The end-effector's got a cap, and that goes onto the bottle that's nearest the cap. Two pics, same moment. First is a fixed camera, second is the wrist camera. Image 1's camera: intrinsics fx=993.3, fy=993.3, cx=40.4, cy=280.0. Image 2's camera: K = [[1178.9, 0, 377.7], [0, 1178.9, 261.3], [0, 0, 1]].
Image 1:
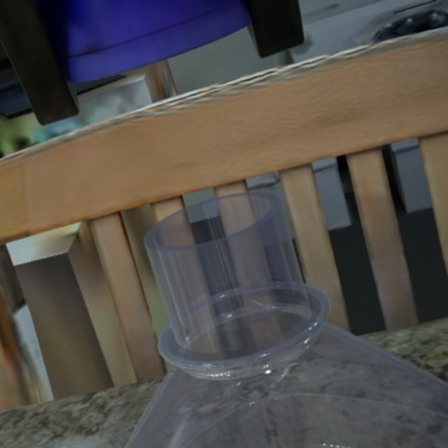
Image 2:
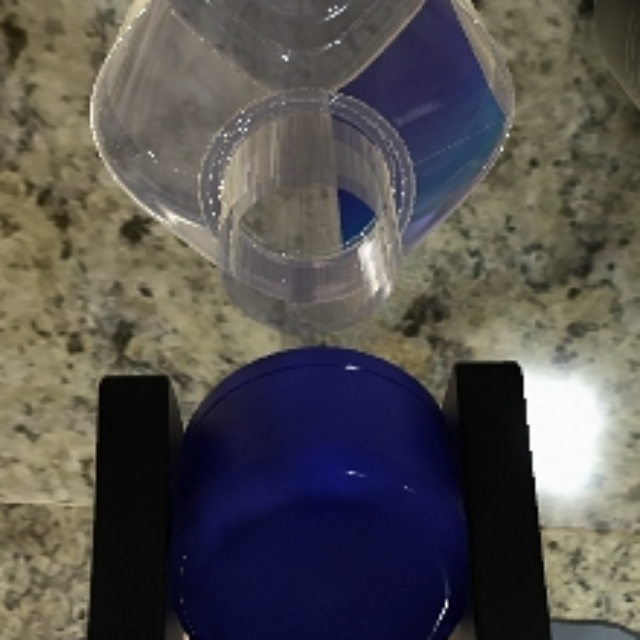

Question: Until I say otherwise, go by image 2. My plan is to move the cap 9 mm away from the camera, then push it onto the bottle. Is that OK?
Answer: Not yet. That move goes the wrong way. Tilt the cap's back end 2.3° away from the camera, pivoting on its leading end. Move the cap 9 mm toward the camera. Then guide it straight on.
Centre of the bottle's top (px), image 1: [211, 220]
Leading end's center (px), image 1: [160, 49]
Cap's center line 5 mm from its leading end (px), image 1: [151, 19]
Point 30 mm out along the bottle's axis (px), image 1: [162, 59]
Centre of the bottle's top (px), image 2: [309, 256]
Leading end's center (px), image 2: [318, 463]
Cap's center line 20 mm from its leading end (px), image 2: [323, 582]
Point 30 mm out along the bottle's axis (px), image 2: [314, 379]
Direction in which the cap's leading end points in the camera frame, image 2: [-0.07, -0.43, 0.90]
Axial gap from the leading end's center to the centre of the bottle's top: 33 mm
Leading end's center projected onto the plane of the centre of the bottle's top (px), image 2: [312, 316]
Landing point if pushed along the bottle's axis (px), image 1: [216, 236]
